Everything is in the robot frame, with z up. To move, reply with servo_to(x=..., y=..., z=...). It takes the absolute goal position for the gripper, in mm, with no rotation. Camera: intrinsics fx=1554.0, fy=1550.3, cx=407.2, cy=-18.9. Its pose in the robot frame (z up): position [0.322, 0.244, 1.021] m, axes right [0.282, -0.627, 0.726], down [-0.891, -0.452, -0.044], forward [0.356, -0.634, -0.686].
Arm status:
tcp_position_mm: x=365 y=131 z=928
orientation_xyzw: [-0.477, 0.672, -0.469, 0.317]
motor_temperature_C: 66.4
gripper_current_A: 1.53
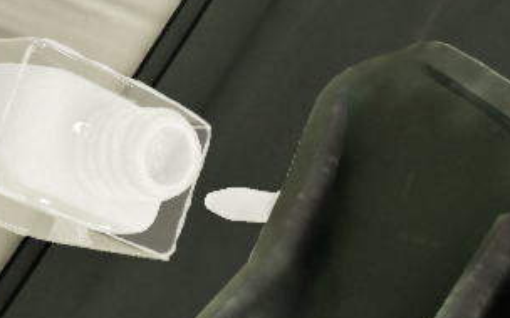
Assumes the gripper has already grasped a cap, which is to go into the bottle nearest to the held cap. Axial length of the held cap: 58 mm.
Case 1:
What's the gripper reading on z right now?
928 mm

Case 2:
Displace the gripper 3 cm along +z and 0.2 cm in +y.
servo_to(x=365, y=133, z=958)

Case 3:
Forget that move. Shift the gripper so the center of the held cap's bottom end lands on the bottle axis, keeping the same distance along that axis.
servo_to(x=371, y=128, z=928)
